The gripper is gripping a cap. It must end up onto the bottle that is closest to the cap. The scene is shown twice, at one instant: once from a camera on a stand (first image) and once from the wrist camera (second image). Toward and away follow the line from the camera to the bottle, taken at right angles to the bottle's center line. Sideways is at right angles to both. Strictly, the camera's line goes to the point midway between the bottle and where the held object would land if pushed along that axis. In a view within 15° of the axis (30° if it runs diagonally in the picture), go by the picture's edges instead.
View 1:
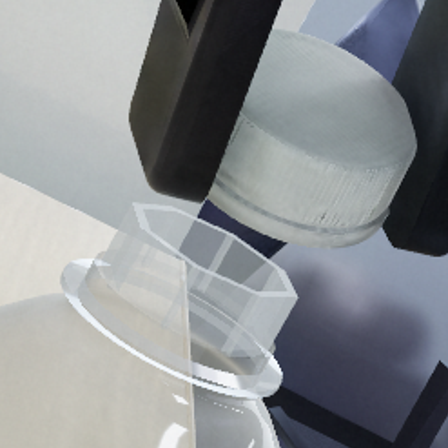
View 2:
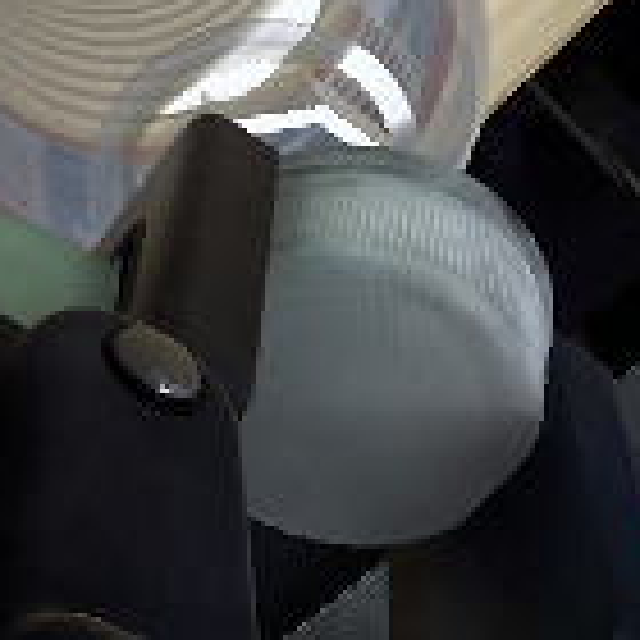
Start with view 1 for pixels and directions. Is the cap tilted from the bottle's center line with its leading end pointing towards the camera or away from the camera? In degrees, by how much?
Away, 22°
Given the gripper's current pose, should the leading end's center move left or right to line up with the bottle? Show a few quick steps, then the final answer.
Leading end at [281, 170], bottle at [215, 250]
Gap along the axis ≈ 12.2 mm
Pushed straight on, it lands at [235, 253]
Its miss has a component of 18.6 px right
Scale that way ≈ 7.98 px/mm
Offset = 18.6 / 7.98 = 2.3 mm
Final answer: Left
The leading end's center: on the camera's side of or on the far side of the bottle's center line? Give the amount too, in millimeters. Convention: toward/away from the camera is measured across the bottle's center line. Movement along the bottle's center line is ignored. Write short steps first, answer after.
View 1: leading end at [281, 170], bottle at [215, 250]
View 2: leading end at [365, 300], bottle at [282, 235]
Let g be the gap along the axis, d the offset away from view 1's camera, and s the offset to the right in view 1
s ≈ 2.3 mm
In view 1 it looks 12.7 mm out along the axis: 0.97 g + 0.25 d = 12.7
In view 2 it looks 3.9 mm across the axis (right is positive): 0.98 d + 0.2 s = 3.9
Solving: g = 12.2 mm, d = 3.5 mm
Final answer: Far side, 3.5 mm
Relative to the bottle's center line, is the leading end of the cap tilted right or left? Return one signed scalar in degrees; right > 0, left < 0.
+2
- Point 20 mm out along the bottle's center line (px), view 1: [291, 111]
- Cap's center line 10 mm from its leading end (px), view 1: [312, 109]
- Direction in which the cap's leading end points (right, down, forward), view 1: [-0.43, 0.73, 0.52]
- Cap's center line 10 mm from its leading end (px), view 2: [350, 387]
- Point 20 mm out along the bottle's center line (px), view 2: [334, 355]
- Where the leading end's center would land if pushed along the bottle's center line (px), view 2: [331, 232]
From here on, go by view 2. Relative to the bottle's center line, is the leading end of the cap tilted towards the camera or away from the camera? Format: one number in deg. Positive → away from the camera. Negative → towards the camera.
-2
